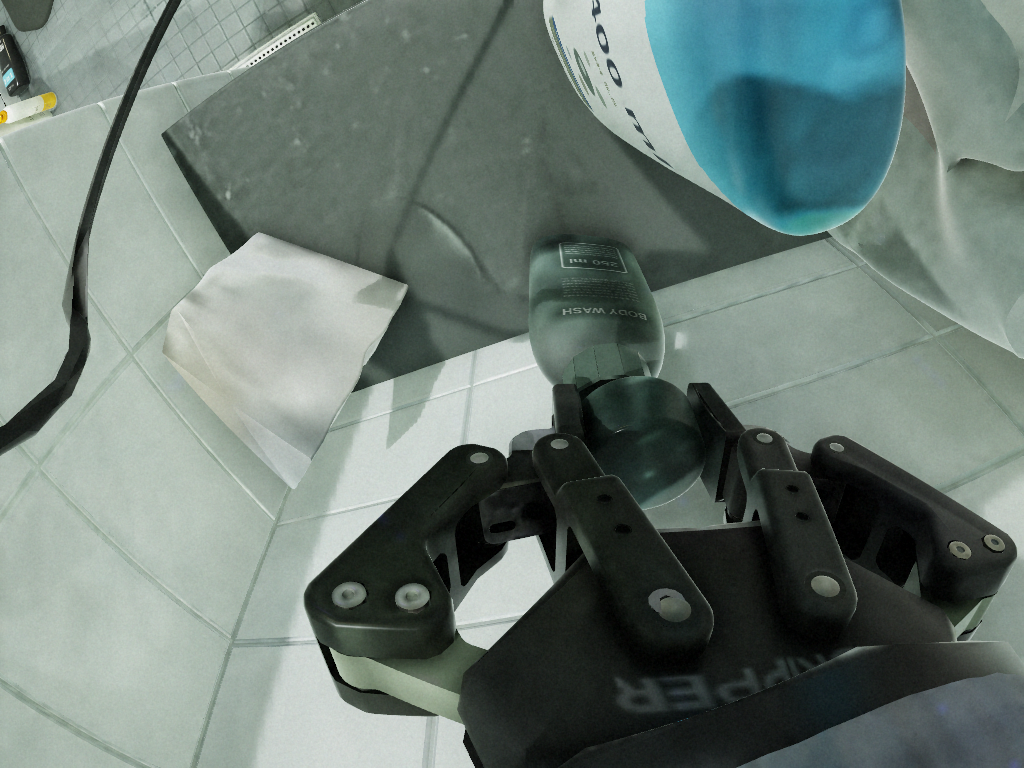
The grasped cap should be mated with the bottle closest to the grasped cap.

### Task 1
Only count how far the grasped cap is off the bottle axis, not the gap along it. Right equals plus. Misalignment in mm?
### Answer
6.1 mm
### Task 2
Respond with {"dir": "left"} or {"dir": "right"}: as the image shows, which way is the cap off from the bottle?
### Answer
{"dir": "right"}
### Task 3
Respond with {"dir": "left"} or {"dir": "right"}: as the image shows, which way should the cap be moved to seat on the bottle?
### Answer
{"dir": "left"}
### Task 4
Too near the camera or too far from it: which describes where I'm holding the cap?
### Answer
Too near the camera.
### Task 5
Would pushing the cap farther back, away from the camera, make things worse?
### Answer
No
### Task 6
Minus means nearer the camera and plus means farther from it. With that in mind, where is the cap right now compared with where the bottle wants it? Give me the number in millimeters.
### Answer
-7.9 mm
